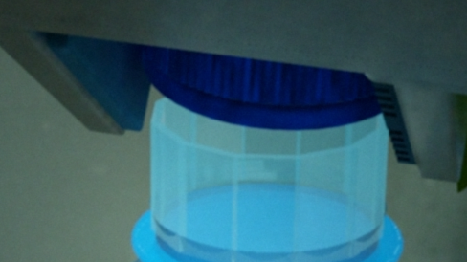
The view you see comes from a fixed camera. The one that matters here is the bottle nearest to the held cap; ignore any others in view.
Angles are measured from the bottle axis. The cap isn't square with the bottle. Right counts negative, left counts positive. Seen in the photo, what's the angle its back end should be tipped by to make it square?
2°
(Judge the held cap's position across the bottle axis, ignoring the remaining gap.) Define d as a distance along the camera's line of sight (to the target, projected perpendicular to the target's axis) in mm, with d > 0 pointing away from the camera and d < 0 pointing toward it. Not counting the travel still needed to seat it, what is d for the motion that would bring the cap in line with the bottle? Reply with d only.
-4.9
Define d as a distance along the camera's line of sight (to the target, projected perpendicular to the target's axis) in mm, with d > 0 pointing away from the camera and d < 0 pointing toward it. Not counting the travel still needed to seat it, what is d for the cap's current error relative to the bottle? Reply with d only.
4.9
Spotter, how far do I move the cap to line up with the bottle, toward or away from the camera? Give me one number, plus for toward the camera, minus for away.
+4.9 mm
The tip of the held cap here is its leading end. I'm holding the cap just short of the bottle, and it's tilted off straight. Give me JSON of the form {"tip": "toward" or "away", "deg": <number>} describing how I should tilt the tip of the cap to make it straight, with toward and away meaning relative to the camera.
{"tip": "toward", "deg": 7}
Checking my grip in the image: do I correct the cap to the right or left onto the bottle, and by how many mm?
Left, 1.0 mm
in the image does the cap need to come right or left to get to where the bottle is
left
